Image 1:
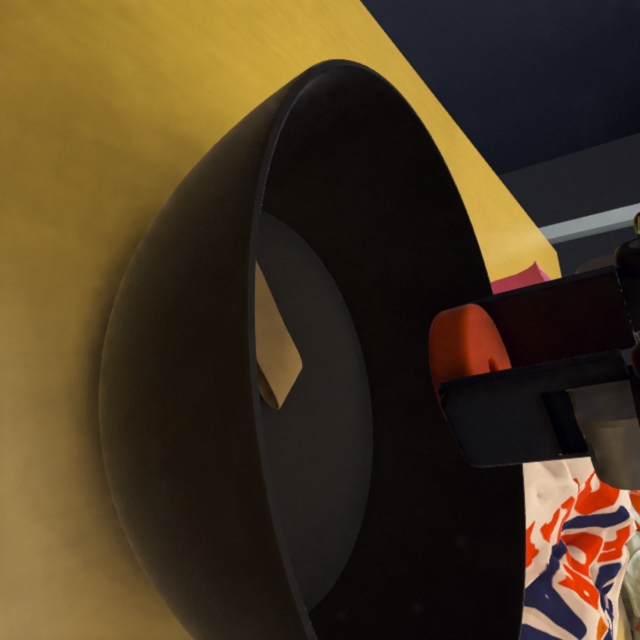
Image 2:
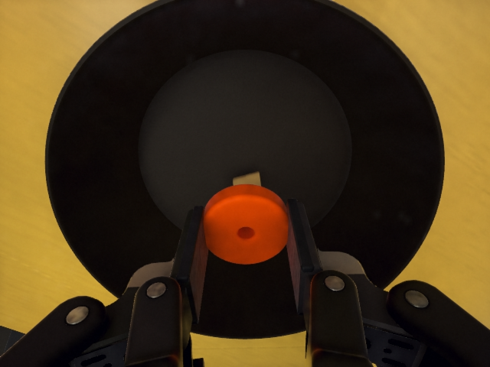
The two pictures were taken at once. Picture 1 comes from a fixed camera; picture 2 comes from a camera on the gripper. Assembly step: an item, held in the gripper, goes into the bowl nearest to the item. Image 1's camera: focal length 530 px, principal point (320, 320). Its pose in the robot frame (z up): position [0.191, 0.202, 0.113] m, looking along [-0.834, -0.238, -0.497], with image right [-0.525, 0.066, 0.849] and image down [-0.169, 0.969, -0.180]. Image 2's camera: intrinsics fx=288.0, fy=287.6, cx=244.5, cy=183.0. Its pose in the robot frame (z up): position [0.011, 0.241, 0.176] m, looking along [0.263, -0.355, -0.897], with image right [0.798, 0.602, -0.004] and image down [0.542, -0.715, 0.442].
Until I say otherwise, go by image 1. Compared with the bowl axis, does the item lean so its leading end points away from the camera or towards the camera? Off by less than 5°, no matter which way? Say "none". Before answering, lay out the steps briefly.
If it were straight, the item would be seen about 73° from end-on
It's seen about 70° from end-on
Its tail end leans 73 - 70 = 3° towards the camera, so its leading end points away from the camera
=> none
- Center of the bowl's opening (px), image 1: (447, 380)
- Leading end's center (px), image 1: (457, 378)
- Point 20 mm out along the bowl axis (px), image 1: (524, 370)
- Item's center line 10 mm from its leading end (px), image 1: (493, 370)
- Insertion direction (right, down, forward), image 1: [-0.85, 0.18, 0.50]
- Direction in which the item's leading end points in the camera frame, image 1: [-0.81, 0.26, 0.53]
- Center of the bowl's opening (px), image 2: (244, 213)
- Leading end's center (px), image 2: (245, 218)
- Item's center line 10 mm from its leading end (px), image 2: (245, 233)
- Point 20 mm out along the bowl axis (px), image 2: (244, 242)
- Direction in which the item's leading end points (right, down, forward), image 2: [-0.01, -0.52, 0.85]
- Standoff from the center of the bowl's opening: 3.0 mm
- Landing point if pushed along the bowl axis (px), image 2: (245, 214)
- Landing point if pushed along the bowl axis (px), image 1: (446, 379)
